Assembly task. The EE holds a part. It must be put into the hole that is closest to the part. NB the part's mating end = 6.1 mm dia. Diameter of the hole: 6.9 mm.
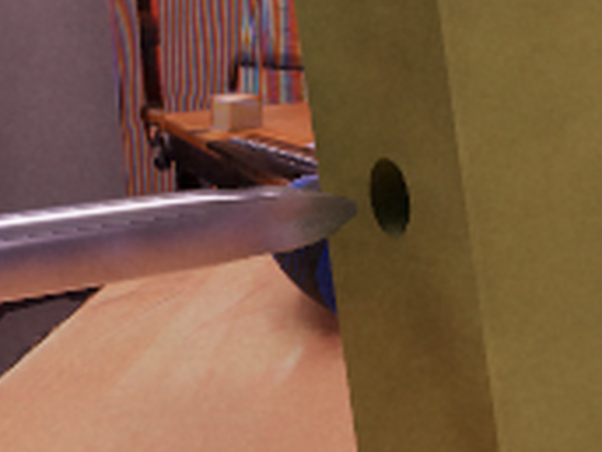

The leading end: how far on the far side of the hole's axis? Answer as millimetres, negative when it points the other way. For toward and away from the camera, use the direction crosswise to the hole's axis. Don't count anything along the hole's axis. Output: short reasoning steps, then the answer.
Leading end at (353, 207), hole at (389, 198)
Gap along the axis ≈ 3.4 mm
Pushed straight in, it lands at (388, 201)
Its miss has a component of 1.2 px to the far side
Scale that way ≈ 5.66 px/mm
Offset = 1.2 / 5.66 = 0.2 mm
Answer: 0.2
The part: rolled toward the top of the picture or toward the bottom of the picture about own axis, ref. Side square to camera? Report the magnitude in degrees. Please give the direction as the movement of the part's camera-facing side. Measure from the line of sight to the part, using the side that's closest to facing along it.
12° down
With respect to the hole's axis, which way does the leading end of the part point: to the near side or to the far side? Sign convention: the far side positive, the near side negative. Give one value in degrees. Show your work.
Leading end at (353, 207)
20 mm back along its center line: (121, 240)
If it were straight, that would be at (117, 246)
The difference has a component of 4.0 px to the near side
At about 3.04 px/mm, that's 4.0 / 3.04 = 1.3 mm
Its rear end leans asin(1.3 / 20) = 4° that way, so its leading end points to the far side
Answer: 4
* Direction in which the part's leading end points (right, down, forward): [0.87, -0.11, 0.48]
